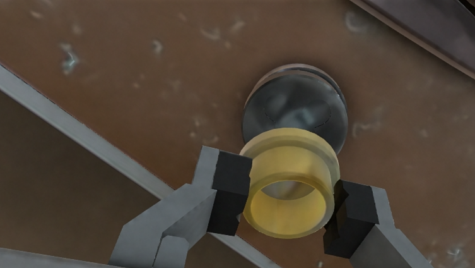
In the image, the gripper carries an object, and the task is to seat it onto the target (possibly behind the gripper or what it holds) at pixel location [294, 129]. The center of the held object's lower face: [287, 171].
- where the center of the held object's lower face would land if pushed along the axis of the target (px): [283, 118]
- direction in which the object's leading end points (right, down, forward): [-0.03, -0.64, 0.77]
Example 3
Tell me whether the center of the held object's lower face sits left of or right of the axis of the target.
left
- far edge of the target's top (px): [299, 177]
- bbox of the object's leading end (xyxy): [235, 127, 338, 208]
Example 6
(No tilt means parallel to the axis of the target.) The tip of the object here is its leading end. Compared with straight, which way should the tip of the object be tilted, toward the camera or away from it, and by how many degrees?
Away from the camera, 12°
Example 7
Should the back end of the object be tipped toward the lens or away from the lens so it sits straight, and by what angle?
Toward the lens, 12°
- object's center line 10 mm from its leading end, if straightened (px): [288, 185]
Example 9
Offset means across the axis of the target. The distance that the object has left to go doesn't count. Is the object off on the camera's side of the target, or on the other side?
the camera's side
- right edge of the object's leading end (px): [338, 167]
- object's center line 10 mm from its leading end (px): [287, 191]
